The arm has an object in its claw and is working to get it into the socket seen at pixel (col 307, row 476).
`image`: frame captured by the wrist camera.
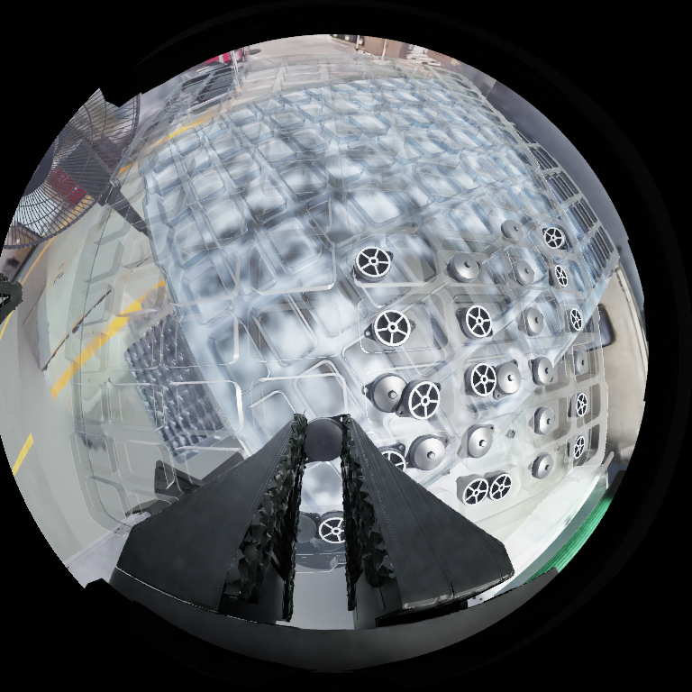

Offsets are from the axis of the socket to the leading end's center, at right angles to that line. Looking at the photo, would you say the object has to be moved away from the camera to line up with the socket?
Yes
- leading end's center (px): (323, 438)
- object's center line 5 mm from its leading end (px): (323, 440)
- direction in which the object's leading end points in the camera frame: [-0.08, 0.16, 0.98]
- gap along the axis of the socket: 3 mm
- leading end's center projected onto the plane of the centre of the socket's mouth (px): (324, 436)
